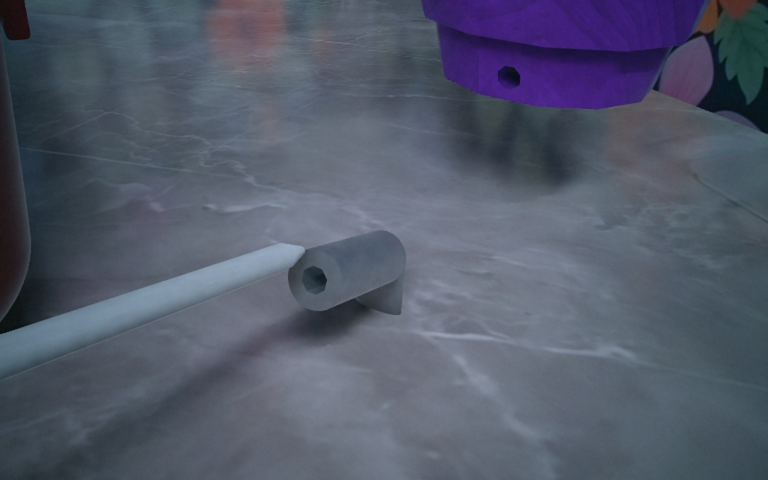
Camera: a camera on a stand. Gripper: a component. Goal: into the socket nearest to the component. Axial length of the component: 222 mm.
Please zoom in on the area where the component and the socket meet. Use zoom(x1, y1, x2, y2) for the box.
zoom(240, 200, 380, 340)
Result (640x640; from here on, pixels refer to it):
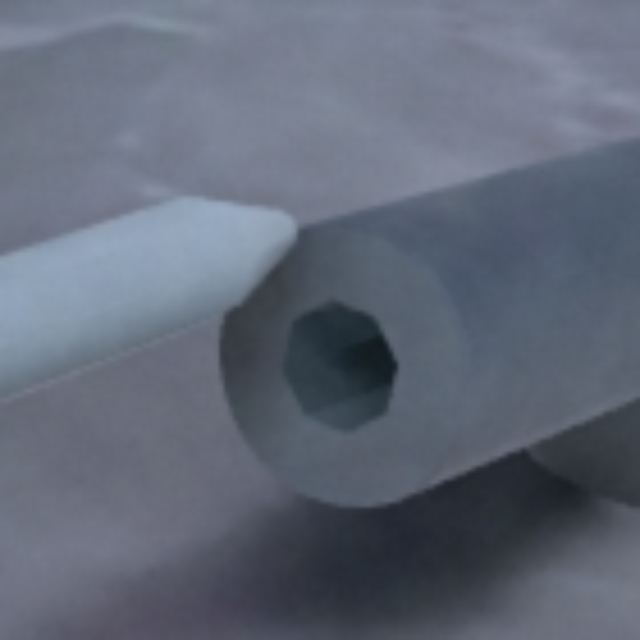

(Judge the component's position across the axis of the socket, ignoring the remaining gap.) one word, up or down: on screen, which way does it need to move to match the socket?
down

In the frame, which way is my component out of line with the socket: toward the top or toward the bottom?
top

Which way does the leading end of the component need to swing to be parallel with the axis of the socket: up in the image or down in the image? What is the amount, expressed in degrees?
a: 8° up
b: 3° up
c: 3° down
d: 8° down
c

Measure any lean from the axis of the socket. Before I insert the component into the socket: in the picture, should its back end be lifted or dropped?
Lifted
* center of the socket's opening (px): (339, 366)
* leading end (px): (283, 228)
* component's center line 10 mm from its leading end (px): (172, 268)
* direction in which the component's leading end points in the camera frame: [0.45, -0.18, 0.88]
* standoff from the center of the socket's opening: 2 mm
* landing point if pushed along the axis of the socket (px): (304, 223)
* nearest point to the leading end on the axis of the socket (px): (318, 374)
